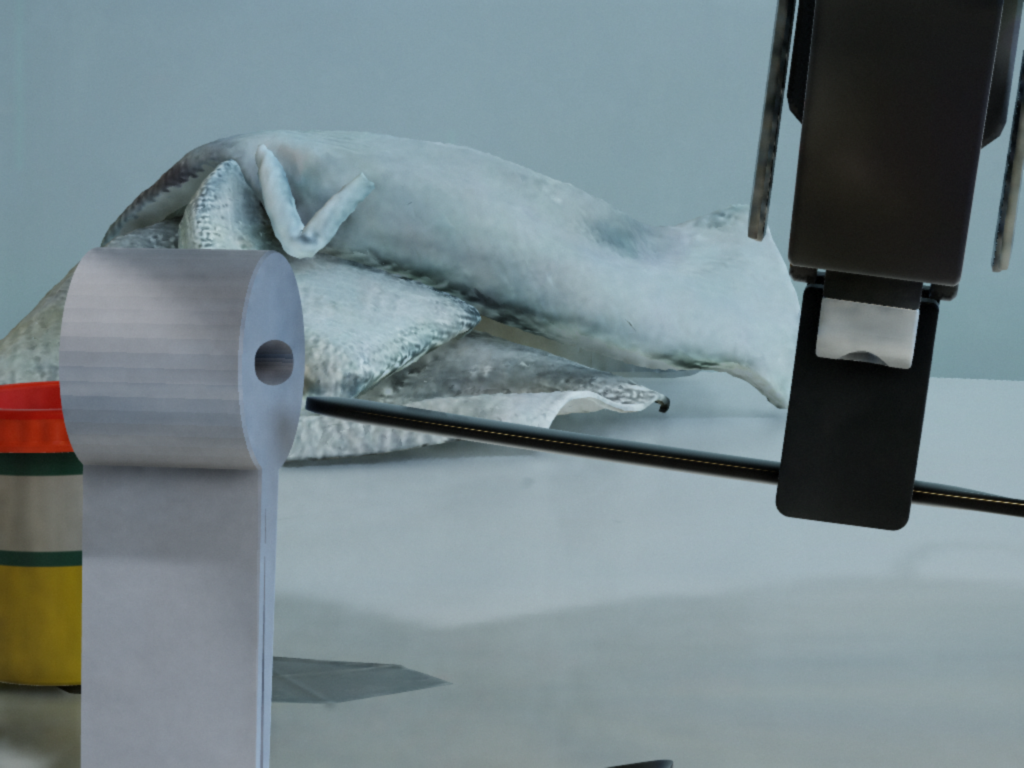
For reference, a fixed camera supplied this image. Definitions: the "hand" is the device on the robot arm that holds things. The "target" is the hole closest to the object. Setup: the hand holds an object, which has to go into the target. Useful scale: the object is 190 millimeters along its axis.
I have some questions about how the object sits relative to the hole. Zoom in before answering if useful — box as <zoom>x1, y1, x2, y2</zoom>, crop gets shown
<zoom>170, 150, 750, 730</zoom>
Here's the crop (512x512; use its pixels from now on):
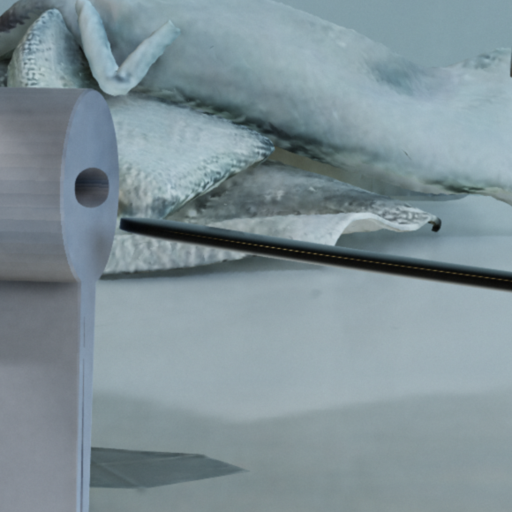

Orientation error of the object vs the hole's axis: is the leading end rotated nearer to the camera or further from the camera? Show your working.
If it were straight, the object would be seen about 74° from end-on
It's seen about 80° from end-on
Its back end leans 80 - 74 = 6° further from the camera, so its leading end points nearer to the camera
=> nearer

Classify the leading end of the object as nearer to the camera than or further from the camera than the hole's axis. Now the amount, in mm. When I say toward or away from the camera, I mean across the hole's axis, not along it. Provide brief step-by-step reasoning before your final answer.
Leading end at (120, 223), hole at (92, 187)
Gap along the axis ≈ 5.8 mm
Pushed straight in, it lands at (91, 222)
Its miss has a component of 0.1 px nearer to the camera
Scale that way ≈ 1.49 px/mm
Offset = 0.1 / 1.49 = 0.1 mm
=> nearer, 0.1 mm

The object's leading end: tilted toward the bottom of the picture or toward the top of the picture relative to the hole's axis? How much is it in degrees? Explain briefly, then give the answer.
Leading end at (120, 223)
50 mm back along its center line: (380, 260)
If it were straight, that would be at (378, 230)
The difference has a component of 30.3 px toward the bottom of the picture
At about 5.34 px/mm, that's 30.3 / 5.34 = 5.7 mm
Its back end leans asin(5.7 / 50) = 7° that way, so its leading end points toward the top of the picture
=> up, 7°

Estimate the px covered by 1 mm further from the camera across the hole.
1.5

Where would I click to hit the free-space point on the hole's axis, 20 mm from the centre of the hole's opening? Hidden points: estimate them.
(193, 190)

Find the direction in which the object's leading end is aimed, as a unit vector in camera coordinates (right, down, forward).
[-0.98, -0.14, 0.11]
